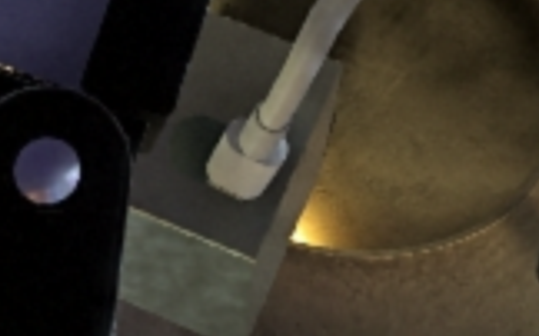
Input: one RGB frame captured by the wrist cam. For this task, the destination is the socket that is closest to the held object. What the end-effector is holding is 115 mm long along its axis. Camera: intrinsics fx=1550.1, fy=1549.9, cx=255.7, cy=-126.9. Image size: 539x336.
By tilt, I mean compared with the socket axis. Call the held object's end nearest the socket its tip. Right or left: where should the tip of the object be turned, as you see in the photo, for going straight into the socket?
right

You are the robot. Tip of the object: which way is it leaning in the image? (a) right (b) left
b

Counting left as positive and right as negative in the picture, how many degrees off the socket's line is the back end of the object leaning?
-10.6°

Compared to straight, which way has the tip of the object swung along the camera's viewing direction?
Away from the camera

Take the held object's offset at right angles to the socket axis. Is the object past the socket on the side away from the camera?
No

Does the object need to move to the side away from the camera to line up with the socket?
Yes

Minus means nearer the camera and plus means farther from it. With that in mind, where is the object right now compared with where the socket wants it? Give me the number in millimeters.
-6 mm

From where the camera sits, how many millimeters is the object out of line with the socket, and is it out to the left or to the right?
3 mm, to the right

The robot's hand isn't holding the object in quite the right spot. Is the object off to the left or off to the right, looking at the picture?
It's off to the right.
